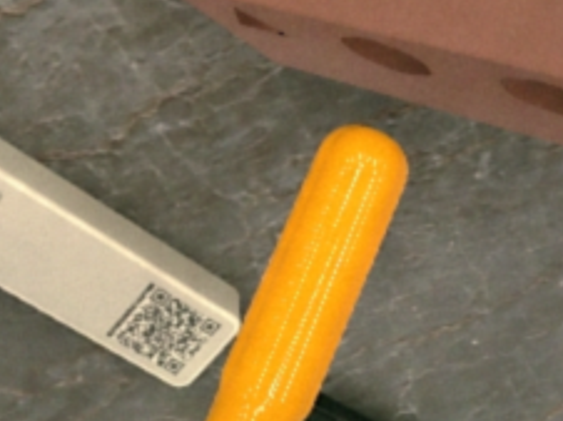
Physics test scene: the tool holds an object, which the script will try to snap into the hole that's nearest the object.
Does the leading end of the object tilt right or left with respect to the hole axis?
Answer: Right

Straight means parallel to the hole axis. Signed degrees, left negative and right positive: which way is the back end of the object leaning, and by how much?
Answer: -2°

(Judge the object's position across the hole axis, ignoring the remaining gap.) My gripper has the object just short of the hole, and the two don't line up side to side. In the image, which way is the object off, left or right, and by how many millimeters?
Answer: Right, 3.5 mm

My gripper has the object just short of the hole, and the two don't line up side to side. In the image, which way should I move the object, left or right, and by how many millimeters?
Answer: Left, 3.5 mm
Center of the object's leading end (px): (376, 131)
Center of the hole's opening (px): (385, 56)
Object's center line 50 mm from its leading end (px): (266, 389)
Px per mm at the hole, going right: 5.3
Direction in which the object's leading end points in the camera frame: [0.40, -0.91, 0.10]
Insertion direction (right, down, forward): [0.37, -0.92, 0.08]
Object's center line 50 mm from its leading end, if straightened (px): (274, 391)
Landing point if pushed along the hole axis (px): (404, 61)
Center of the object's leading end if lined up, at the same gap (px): (358, 125)
